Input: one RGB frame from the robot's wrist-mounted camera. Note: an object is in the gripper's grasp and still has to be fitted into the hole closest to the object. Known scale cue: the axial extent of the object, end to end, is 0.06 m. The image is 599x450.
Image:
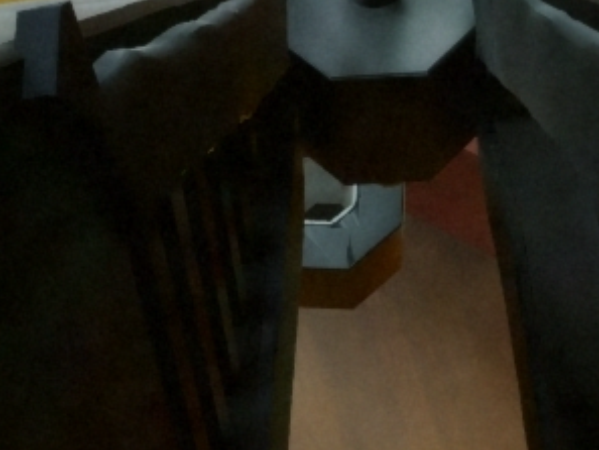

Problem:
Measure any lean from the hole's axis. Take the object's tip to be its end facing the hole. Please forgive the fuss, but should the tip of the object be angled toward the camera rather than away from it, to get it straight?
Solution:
No
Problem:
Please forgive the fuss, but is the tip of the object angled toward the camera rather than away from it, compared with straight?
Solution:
Yes
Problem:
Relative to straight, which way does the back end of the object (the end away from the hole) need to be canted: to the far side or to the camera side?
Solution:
Camera side
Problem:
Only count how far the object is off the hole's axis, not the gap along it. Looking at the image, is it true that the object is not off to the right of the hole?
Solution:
No
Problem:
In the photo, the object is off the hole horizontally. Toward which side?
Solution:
The right side
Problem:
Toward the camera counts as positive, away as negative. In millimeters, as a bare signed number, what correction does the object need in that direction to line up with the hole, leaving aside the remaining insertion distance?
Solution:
-3
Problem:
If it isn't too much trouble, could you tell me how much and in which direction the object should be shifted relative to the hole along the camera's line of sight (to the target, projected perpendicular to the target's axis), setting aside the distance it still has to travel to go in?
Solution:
3 mm away from the camera
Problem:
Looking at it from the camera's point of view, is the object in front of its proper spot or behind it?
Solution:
front
